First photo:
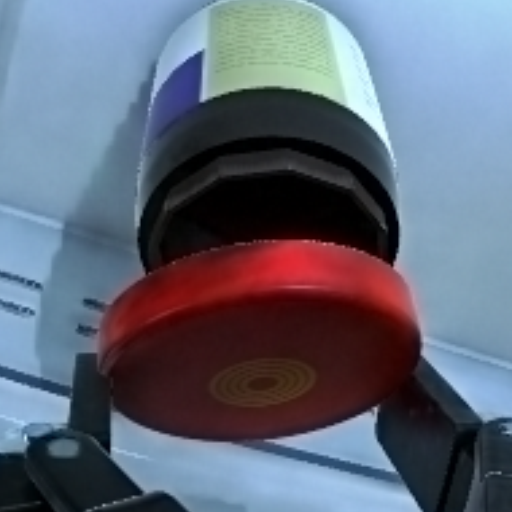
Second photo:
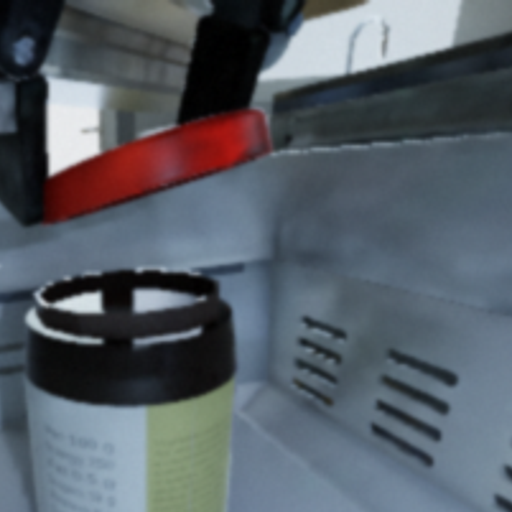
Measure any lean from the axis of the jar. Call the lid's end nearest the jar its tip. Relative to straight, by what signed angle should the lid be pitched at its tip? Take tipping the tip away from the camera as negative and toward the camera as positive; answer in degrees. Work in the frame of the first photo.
-13°

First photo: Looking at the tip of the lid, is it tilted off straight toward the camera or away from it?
Toward

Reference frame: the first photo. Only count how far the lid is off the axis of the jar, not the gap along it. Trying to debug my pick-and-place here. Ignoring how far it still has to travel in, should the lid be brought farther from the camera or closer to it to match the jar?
Farther

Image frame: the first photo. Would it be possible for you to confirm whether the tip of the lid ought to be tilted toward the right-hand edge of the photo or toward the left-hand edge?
It ought to be tilted toward the right-hand edge.

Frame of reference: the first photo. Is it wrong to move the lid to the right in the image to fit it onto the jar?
No

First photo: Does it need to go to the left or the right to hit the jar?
right

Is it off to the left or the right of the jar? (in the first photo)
left
